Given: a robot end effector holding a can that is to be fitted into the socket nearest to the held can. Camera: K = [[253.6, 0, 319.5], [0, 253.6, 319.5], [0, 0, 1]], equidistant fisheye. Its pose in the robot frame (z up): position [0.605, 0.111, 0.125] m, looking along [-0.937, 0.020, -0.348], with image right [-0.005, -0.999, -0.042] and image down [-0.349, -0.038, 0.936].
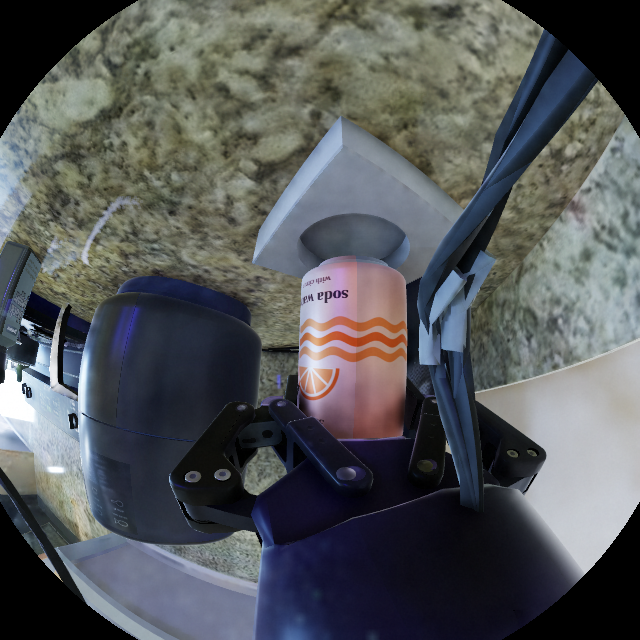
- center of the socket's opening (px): (353, 252)
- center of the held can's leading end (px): (353, 268)
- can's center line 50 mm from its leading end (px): (353, 346)
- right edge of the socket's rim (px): (409, 252)
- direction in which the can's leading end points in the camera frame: [0.03, -0.99, 0.13]
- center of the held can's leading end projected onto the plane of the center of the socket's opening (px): (353, 261)
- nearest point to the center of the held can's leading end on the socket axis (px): (353, 259)
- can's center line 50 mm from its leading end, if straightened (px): (354, 343)

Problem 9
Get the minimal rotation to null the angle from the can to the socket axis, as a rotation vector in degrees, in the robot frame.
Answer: [-1, 13, 0]

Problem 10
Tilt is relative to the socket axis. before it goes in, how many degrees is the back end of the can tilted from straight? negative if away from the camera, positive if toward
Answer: -13°

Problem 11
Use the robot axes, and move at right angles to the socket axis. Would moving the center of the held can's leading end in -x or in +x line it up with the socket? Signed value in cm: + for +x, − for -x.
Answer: +1.00

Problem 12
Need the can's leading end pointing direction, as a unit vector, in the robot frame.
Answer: [0.22, 0.01, -0.97]

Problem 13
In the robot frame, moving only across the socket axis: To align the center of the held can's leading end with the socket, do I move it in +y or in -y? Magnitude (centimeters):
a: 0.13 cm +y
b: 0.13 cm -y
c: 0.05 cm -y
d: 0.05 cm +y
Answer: a

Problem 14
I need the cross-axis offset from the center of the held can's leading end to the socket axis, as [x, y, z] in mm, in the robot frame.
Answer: [10.0, 1.3, 0.0]

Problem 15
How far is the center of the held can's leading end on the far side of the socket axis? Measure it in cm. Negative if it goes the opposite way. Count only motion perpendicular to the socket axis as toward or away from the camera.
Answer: +1.01

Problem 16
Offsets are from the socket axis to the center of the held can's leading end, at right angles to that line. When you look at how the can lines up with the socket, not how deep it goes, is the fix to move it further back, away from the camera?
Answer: No

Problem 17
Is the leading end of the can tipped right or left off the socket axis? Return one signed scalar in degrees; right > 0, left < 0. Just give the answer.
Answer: +1

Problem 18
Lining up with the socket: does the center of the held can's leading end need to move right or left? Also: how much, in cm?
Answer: 0.00 cm
